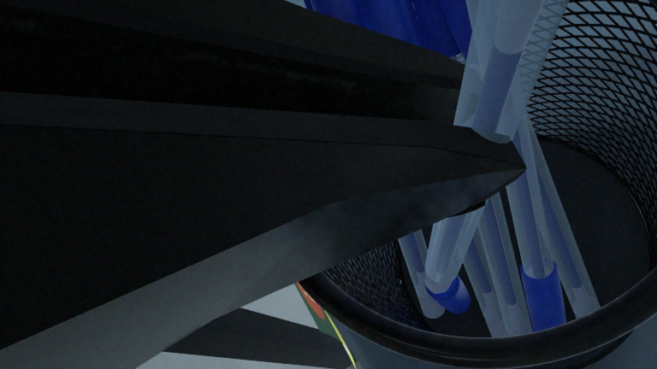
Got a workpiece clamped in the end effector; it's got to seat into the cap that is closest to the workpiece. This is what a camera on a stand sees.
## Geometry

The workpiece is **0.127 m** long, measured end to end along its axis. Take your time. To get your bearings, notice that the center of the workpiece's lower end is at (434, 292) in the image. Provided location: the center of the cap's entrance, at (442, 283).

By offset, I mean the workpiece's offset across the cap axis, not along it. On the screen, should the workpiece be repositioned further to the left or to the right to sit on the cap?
It should be repositioned further to the right.

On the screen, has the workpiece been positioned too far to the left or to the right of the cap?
It has been positioned too far to the left.

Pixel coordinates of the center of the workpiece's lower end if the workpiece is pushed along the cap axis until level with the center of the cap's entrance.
(436, 294)

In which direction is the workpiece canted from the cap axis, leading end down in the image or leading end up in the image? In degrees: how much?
down, 4°

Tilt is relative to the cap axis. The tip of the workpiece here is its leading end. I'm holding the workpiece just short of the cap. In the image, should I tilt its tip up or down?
Up

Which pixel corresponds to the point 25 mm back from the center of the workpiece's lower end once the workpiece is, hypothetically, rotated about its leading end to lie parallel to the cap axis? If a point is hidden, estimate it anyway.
(416, 276)

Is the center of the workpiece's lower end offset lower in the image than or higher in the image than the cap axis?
lower

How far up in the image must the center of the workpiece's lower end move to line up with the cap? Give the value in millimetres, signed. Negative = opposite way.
+3.0

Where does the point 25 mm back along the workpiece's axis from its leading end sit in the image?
(441, 267)

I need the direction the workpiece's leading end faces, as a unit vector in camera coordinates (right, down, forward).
[0.10, 0.41, 0.91]

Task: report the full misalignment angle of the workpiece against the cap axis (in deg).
14°

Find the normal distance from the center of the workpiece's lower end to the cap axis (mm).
3.5 mm
